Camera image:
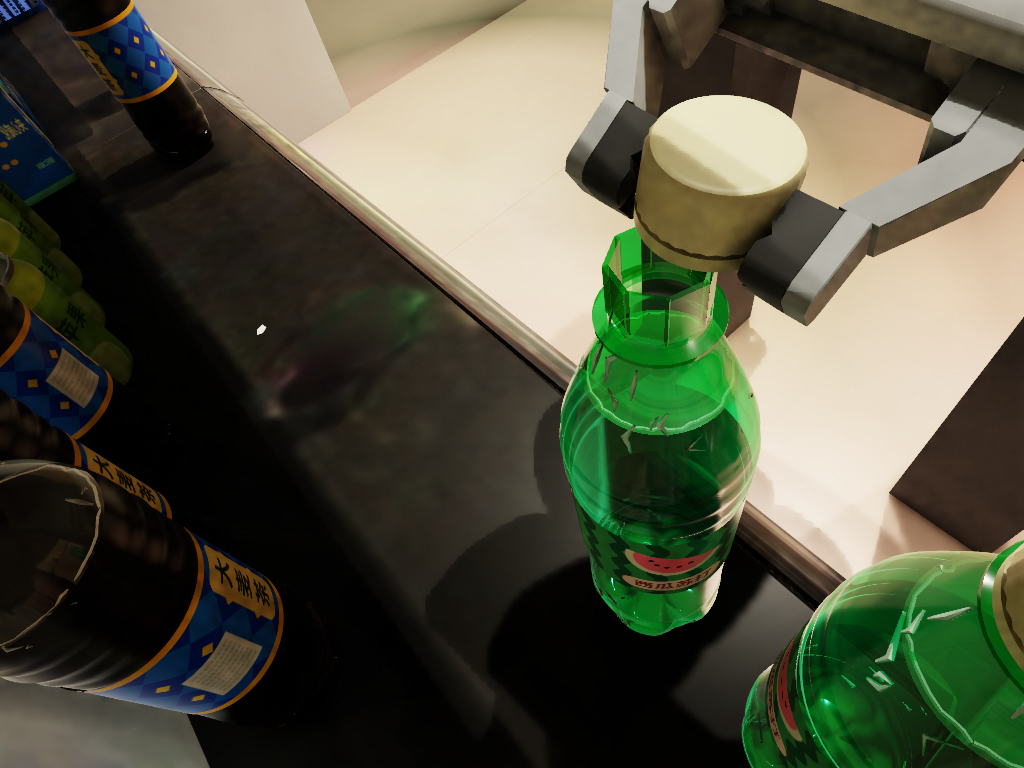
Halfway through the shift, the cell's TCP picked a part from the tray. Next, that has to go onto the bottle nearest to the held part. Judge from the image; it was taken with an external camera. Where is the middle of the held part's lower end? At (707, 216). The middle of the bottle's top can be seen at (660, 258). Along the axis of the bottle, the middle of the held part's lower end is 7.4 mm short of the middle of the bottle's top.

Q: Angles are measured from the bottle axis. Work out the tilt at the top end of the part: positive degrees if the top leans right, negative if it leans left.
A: +7.0°
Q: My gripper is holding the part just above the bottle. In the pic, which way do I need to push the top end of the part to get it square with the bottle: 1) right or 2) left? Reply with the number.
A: 2
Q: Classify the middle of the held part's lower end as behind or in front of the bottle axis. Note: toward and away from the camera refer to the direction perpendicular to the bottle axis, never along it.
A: Behind
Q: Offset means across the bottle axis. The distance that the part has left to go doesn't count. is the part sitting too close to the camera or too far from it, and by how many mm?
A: too far from the camera, 4.9 mm
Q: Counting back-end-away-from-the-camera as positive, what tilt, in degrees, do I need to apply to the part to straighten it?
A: 1.8 degrees
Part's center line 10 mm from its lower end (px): (717, 179)
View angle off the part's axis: 46.9 deg
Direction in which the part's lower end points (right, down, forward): [0.07, 0.51, 0.86]
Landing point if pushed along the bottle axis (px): (704, 242)
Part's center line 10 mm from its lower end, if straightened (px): (710, 177)
